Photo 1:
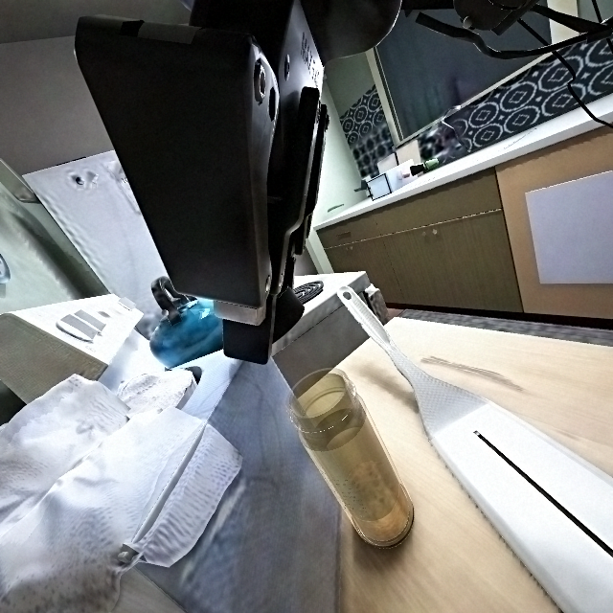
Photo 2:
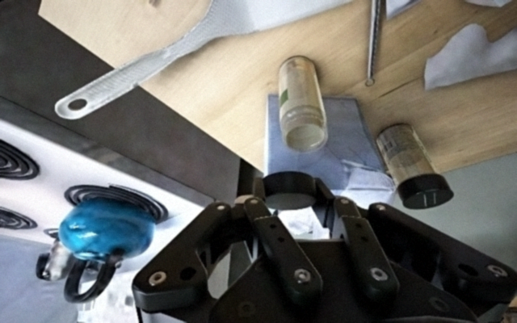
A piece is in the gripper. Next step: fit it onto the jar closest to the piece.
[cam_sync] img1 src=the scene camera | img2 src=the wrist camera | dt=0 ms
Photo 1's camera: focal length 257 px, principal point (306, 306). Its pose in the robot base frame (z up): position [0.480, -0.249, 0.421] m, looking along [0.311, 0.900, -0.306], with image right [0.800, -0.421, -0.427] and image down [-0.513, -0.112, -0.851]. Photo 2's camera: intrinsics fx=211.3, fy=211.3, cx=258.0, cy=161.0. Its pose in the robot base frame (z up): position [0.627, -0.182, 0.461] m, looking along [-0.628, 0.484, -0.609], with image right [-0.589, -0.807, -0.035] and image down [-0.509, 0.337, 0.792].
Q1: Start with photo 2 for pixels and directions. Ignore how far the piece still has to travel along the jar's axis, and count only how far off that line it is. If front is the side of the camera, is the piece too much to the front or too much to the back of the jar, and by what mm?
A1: Too much to the back, 8.1 mm.
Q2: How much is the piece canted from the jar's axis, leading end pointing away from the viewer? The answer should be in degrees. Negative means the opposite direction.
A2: -8
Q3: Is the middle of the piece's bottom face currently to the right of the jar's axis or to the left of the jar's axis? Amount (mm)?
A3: 17.0 mm left
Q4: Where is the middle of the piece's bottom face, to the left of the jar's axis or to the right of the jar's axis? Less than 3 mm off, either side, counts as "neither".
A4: Left
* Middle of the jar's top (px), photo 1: (316, 390)
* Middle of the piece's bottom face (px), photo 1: (273, 328)
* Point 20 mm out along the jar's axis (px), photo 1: (299, 360)
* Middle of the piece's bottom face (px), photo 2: (287, 182)
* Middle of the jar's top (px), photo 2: (304, 139)
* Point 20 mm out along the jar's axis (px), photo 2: (307, 158)
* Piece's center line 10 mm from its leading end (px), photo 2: (287, 195)
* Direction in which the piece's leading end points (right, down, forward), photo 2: [0.01, -0.87, 0.49]
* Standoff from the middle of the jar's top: 35.3 mm
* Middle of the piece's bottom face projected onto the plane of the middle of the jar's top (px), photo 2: (285, 148)
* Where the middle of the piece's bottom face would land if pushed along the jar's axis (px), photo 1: (301, 377)
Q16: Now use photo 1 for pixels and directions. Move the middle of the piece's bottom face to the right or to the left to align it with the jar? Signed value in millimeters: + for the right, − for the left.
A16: 3.7
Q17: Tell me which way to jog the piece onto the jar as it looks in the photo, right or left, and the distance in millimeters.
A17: Right, 3.7 millimeters
